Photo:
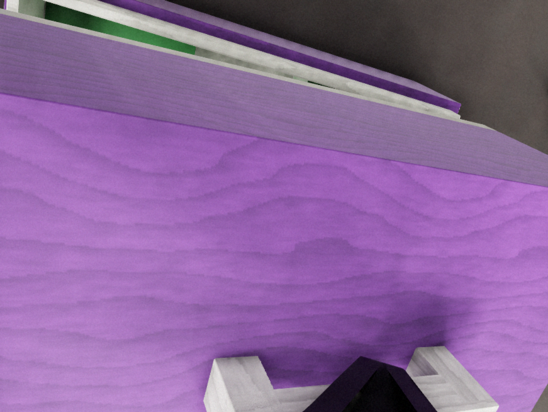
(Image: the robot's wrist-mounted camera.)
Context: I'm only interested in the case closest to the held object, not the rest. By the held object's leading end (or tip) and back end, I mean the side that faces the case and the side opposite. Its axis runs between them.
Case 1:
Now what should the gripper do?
Swing the held object's back end 13° left and 5° closer to the camera, pivoting on its leading end. Shift the held object 3 mm left and 7 mm closer to the camera. Then push it straight on.
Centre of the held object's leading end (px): (246, 228)
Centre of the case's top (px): (232, 182)
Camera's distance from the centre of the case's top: 21.0 cm
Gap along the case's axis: 30 mm
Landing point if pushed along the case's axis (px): (241, 197)
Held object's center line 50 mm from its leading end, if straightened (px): (257, 305)
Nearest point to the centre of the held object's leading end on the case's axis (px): (236, 211)
